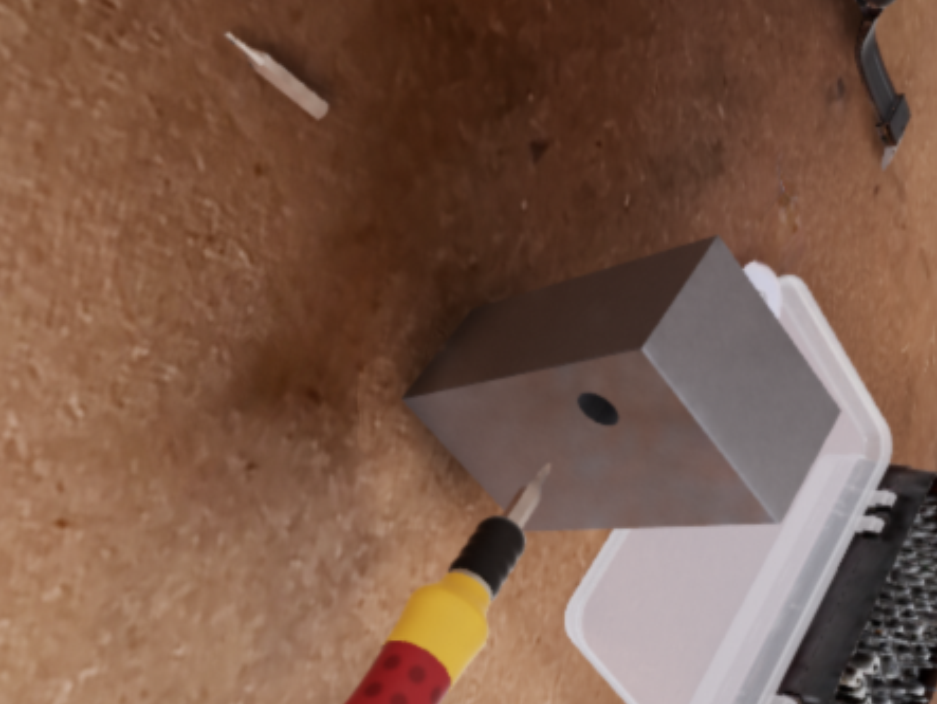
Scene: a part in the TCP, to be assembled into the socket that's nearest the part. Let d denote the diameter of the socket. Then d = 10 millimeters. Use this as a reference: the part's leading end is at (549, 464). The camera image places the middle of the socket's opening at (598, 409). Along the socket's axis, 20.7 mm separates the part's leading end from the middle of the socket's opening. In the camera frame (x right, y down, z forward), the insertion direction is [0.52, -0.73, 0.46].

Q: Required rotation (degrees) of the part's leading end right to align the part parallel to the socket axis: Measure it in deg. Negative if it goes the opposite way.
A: 1
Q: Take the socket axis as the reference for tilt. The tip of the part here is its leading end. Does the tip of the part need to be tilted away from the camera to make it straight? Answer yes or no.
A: no
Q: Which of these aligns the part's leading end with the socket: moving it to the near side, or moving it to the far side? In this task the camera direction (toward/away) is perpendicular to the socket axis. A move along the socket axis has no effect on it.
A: far side
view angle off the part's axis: 49°
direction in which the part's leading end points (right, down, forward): [0.44, -0.63, 0.64]
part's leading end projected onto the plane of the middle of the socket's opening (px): (598, 392)
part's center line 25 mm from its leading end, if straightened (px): (484, 559)
